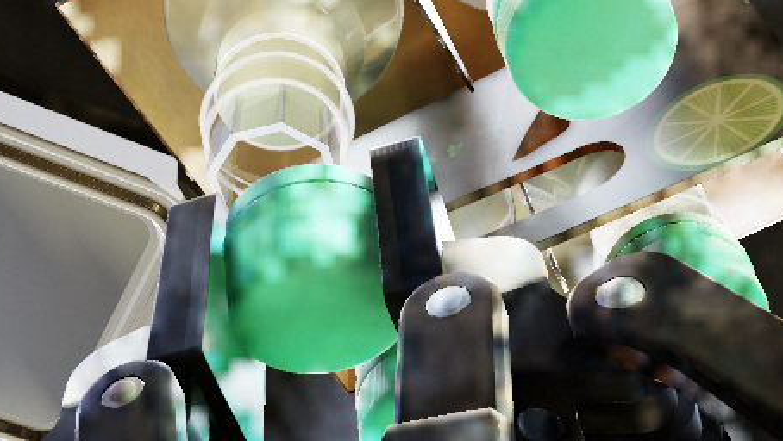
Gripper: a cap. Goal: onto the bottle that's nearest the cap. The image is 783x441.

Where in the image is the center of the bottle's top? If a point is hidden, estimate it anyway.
(273, 181)
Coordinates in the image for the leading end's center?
(312, 226)
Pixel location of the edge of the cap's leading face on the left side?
(224, 229)
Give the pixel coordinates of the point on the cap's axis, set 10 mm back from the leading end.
(317, 277)
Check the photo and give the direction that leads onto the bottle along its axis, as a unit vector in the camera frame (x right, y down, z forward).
[-0.05, -0.50, 0.86]
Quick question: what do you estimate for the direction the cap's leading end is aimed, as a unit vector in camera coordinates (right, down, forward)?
[-0.12, -0.67, 0.73]
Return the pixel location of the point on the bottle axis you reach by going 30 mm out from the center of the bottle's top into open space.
(266, 297)
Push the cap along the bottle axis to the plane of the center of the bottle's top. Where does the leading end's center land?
(312, 179)
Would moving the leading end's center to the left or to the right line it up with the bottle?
left
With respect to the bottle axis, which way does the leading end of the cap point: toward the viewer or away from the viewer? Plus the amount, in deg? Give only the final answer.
12.0° toward
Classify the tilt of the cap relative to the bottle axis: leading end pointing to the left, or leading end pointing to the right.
left
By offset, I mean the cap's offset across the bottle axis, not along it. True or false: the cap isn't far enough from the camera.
True
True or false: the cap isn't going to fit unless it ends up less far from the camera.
False
